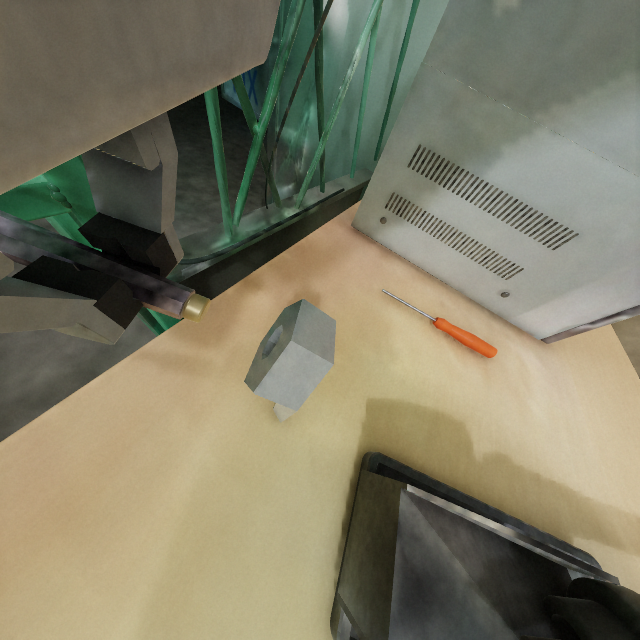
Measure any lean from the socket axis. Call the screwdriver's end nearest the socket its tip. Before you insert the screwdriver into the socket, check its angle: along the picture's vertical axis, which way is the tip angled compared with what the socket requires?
Up
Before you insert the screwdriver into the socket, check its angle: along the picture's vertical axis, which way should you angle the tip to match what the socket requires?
Down
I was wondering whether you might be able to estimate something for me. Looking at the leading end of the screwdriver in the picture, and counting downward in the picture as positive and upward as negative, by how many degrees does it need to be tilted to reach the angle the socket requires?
+7.7°
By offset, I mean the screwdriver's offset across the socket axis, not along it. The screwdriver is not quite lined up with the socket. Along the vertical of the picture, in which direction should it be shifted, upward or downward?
Upward
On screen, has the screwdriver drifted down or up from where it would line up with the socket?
Down
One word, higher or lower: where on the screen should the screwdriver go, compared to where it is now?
higher
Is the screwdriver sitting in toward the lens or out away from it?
out
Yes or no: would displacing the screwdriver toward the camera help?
Yes
